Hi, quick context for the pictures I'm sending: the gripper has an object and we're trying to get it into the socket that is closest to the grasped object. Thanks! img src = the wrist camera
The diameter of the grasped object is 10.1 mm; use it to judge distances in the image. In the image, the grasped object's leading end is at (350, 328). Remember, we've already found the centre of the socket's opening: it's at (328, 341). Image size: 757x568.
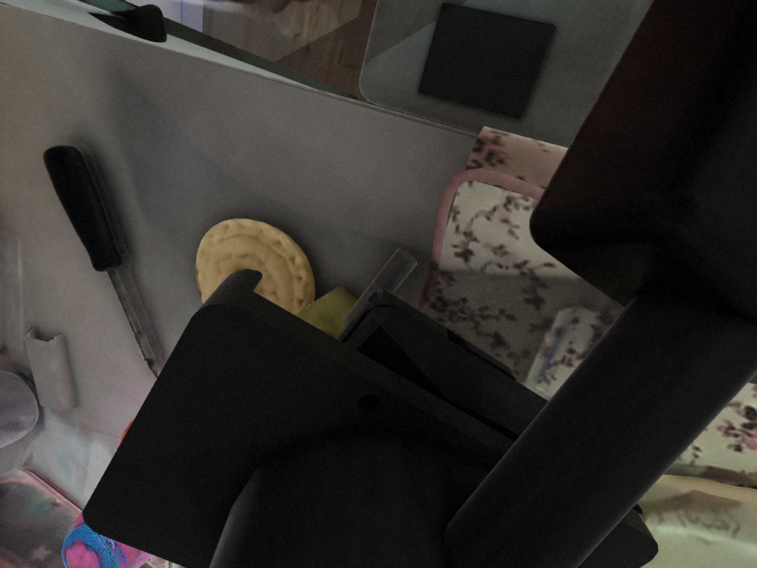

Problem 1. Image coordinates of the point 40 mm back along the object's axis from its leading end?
(401, 264)
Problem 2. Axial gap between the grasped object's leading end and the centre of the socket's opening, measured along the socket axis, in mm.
7.3 mm
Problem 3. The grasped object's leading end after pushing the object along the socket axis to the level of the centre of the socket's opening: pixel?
(341, 339)
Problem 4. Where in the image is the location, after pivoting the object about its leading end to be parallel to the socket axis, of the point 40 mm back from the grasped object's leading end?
(401, 265)
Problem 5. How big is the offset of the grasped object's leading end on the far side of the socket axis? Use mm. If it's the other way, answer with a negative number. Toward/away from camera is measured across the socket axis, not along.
8.1
